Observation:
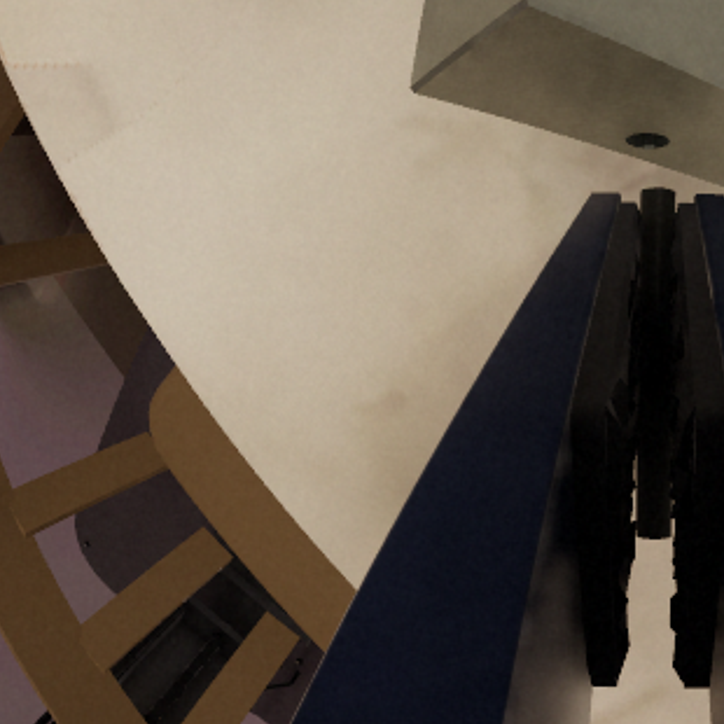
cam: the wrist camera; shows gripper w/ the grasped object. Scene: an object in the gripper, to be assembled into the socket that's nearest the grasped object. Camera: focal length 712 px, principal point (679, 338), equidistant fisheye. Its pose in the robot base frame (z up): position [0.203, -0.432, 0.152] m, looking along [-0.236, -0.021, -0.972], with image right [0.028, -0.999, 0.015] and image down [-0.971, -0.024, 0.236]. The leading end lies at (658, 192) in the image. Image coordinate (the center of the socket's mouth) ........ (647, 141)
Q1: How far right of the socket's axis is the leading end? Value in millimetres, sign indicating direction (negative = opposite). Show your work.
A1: Leading end at (658, 192), socket at (647, 141)
Gap along the axis ≈ 5.8 mm
Pushed straight in, it lands at (659, 152)
Its miss has a component of 12.0 px right
Scale that way ≈ 7.56 px/mm
Offset = 12.0 / 7.56 = 1.6 mm
=> 1.6

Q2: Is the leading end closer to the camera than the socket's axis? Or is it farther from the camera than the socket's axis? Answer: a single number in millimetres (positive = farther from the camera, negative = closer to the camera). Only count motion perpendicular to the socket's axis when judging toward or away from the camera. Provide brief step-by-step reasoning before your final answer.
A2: Leading end at (658, 192), socket at (647, 141)
Gap along the axis ≈ 5.8 mm
Pushed straight in, it lands at (659, 152)
Its miss has a component of 10.6 px farther from the camera
Scale that way ≈ 2.61 px/mm
Offset = 10.6 / 2.61 = 4.1 mm
=> 4.1

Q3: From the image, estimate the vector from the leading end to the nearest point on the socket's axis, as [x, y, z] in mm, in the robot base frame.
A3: [1.3, 1.5, 3.9]

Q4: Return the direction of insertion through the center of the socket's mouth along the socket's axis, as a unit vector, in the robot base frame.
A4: [0.95, 0.00, -0.32]

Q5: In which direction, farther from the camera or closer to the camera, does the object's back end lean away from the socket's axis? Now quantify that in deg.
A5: 1° farther

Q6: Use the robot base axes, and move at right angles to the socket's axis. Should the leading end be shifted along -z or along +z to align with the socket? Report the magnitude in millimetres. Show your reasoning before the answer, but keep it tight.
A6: Move right ≈ -1.6 mm, along [-0.01, -1.00, -0.02]
Move farther from the camera ≈ -4.1 mm, along [-0.32, 0.02, -0.95]
z: -1.6 × -0.02 + -4.1 × -0.95 = 3.9 mm
=> 3.9 mm +z
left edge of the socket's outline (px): (625, 140)
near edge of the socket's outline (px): (647, 132)
